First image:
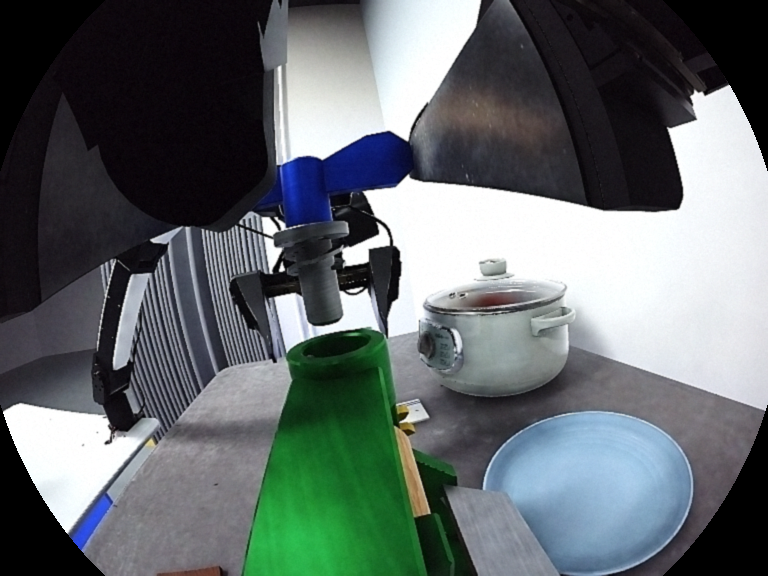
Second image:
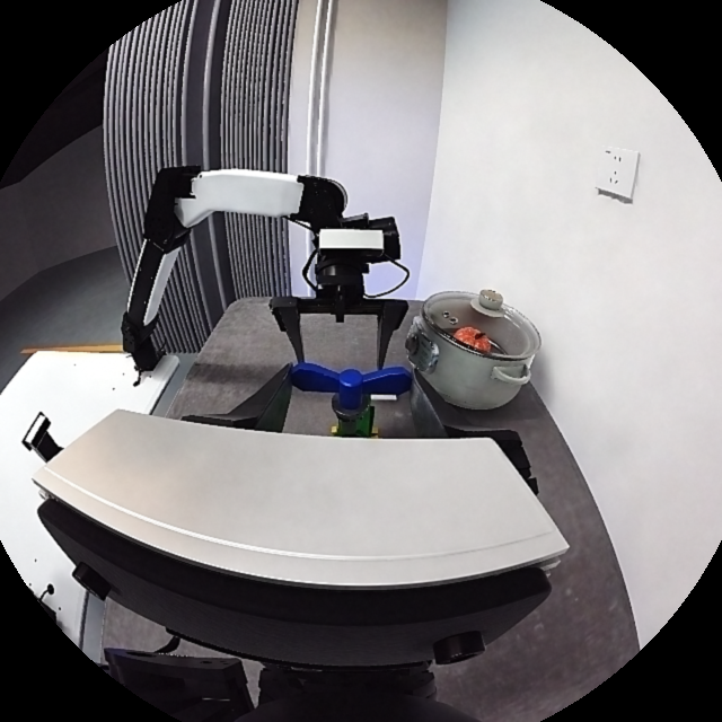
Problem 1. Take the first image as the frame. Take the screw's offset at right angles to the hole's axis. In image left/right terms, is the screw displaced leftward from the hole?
Yes
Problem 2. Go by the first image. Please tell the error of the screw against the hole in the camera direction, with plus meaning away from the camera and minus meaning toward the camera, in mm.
+10.5 mm
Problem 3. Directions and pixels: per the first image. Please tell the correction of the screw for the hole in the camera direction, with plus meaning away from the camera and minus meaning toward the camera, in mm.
-10.5 mm
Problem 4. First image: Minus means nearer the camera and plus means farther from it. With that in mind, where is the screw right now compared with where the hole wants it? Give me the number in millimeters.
+10.5 mm
